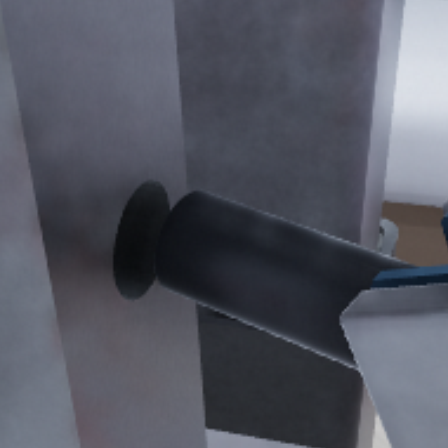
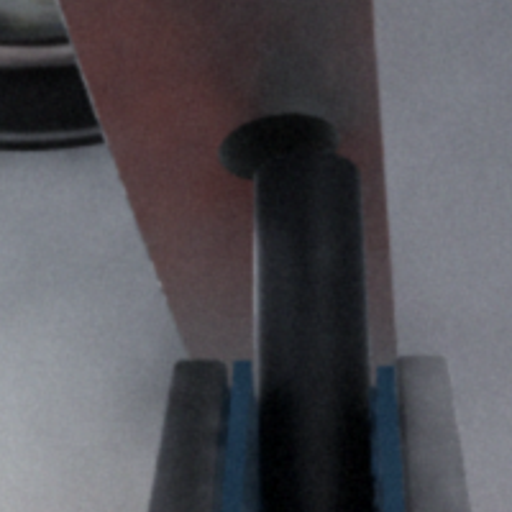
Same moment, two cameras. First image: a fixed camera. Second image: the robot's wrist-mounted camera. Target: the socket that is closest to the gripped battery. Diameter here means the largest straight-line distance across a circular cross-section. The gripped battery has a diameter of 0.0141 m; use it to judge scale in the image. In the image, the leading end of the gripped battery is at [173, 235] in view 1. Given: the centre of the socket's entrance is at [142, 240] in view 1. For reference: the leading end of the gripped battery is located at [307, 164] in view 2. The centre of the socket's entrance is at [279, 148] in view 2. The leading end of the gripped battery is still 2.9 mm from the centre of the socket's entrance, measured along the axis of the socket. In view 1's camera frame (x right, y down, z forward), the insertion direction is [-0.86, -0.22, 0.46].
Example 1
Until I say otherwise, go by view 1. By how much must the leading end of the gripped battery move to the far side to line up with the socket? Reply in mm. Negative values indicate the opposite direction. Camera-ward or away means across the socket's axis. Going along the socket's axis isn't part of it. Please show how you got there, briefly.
View 1: leading end at [173, 235], socket at [142, 240]
View 2: leading end at [307, 164], socket at [279, 148]
Let g be the gap along the axis, d the offset away from view 1's camera, and s the offset downward in view 1
s ≈ -1.5 mm
In view 1 it looks 3.9 mm out along the axis: 0.91 g + 0.42 d = 3.9
In view 2 it looks 3.3 mm across the axis (right is positive): 0.79 d - 0.61 s = 3.3
Solving: g = 2.9 mm, d = 3.0 mm
Answer: -3.0
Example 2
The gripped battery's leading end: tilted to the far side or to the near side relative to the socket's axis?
far side
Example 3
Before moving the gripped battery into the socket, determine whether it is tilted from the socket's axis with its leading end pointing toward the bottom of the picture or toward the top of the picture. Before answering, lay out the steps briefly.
Leading end at [173, 235]
20 mm back along its center line: [305, 286]
If it were straight, that would be at [315, 264]
The difference has a component of 23.4 px toward the bottom of the picture
At about 7.96 px/mm, that's 23.4 / 7.96 = 2.9 mm
Its tail end leans asin(2.9 / 20) = 8° that way, so its leading end points toward the top of the picture
Answer: up
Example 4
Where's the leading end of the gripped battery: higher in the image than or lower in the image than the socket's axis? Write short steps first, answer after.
Leading end at [173, 235], socket at [142, 240]
Gap along the axis ≈ 2.9 mm
Pushed straight in, it lands at [154, 231]
Its miss has a component of 11.2 px toward the top of the picture
Scale that way ≈ 7.42 px/mm
Offset = 11.2 / 7.42 = 1.5 mm
Answer: higher
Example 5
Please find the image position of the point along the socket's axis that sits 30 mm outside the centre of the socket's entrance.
[362, 287]
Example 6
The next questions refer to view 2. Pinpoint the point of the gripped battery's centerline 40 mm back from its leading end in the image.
[316, 451]
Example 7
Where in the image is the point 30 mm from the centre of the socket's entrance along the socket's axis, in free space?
[316, 347]
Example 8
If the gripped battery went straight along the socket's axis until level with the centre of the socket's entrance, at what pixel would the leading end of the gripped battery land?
[303, 147]
